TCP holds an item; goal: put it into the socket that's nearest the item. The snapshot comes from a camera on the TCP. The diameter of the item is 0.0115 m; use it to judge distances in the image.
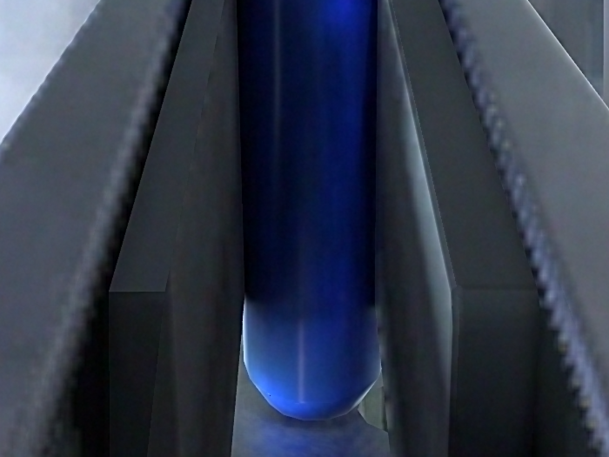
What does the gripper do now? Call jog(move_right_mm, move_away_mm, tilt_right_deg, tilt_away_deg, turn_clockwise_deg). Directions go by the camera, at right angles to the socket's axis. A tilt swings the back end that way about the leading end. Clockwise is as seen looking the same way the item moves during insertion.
jog(9.9, 0.0, -1, 13, 0)
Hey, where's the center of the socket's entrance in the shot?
(434, 408)
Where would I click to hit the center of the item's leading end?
(314, 391)
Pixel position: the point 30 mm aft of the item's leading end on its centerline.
(311, 46)
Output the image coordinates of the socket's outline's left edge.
(357, 407)
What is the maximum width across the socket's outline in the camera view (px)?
154 px
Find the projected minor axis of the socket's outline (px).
59 px
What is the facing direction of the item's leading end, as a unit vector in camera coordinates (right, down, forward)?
[0.01, 0.95, 0.31]
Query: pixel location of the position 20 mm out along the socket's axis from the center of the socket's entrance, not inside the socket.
(432, 167)
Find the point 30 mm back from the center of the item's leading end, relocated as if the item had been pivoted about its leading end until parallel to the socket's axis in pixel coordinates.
(308, 28)
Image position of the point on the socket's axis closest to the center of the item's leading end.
(434, 392)
